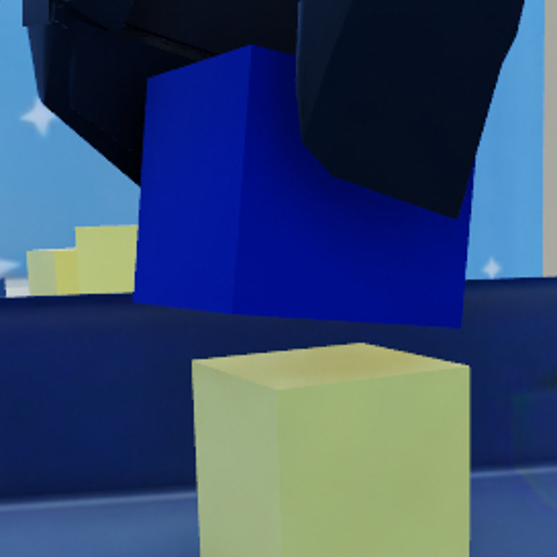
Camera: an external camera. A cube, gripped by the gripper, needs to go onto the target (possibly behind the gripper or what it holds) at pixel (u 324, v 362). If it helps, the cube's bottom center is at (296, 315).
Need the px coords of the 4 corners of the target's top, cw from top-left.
(189, 360), (361, 343), (471, 365), (275, 388)

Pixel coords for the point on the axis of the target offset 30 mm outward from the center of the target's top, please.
(319, 137)

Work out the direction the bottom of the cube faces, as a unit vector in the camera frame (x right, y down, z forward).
[-0.08, 0.99, 0.06]

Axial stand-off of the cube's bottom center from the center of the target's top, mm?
6.6 mm

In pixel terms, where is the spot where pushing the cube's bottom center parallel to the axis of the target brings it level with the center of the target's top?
(297, 363)

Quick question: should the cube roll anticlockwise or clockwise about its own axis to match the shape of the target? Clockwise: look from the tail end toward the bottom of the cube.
Clockwise

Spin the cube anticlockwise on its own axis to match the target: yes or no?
No

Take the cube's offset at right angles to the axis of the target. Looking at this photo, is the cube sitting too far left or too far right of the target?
It's sitting too far left.

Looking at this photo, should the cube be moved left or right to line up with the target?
It should be moved right.

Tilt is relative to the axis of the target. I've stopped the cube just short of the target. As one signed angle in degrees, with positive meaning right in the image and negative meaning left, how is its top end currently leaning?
6°

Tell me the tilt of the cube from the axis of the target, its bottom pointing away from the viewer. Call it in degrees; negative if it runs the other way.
-5

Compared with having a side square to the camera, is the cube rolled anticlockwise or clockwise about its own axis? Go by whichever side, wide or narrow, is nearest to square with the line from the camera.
Anticlockwise

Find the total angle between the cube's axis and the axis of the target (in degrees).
8°
